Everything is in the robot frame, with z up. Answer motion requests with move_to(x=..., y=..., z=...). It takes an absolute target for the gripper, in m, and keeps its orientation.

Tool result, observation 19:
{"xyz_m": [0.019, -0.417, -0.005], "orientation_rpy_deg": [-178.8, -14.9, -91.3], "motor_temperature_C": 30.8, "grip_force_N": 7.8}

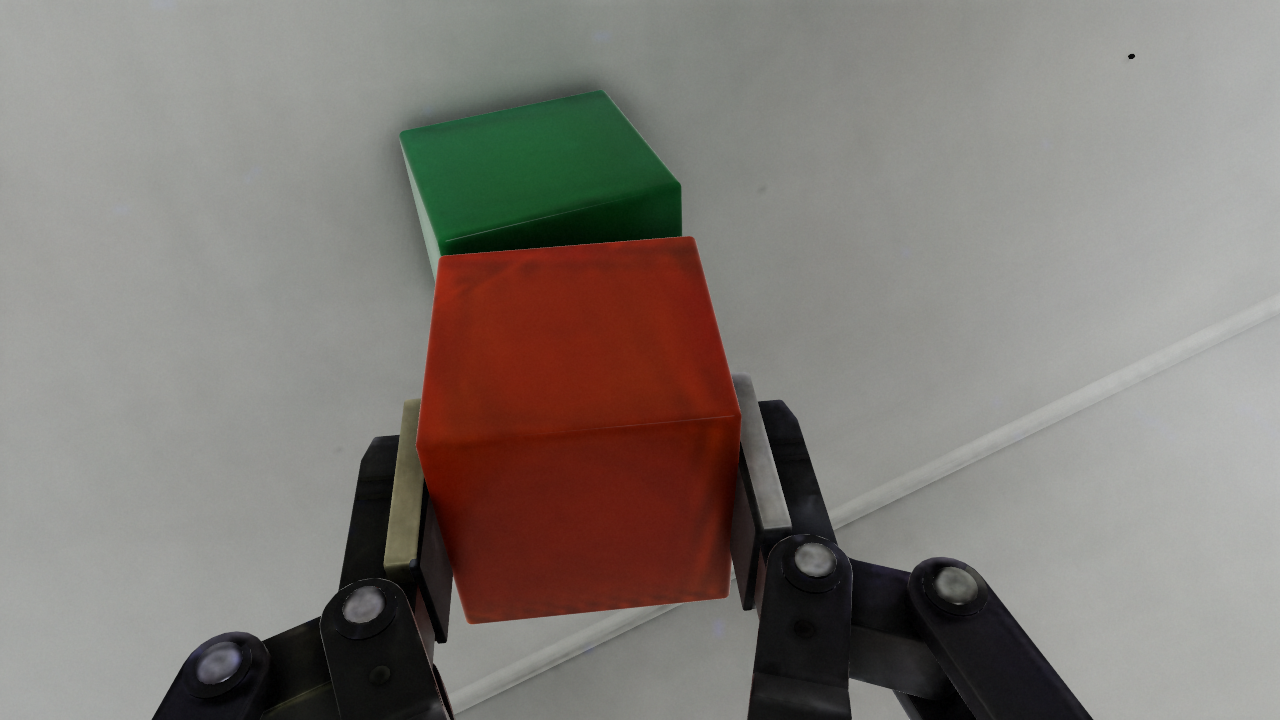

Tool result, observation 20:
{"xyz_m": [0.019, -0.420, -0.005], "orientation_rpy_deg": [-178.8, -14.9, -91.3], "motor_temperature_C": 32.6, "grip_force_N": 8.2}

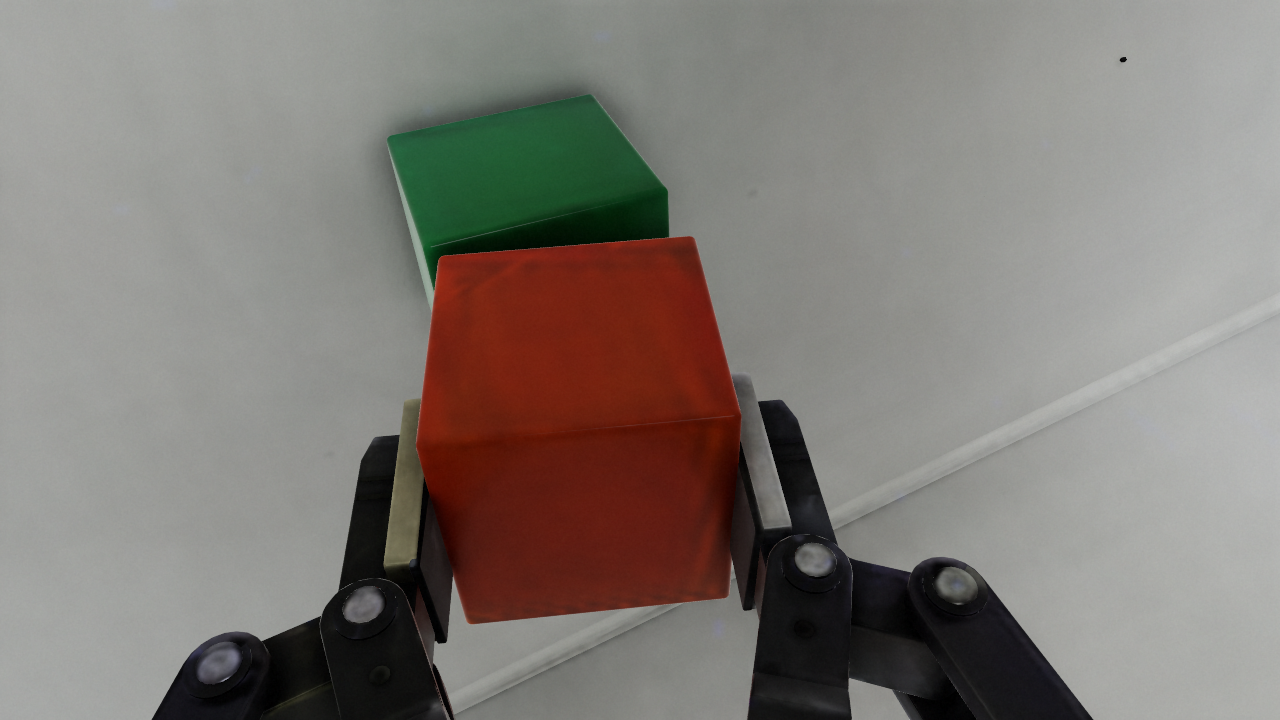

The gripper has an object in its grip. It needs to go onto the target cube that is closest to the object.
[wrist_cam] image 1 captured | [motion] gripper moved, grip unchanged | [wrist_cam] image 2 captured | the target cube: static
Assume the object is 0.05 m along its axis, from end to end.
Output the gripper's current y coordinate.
-0.420
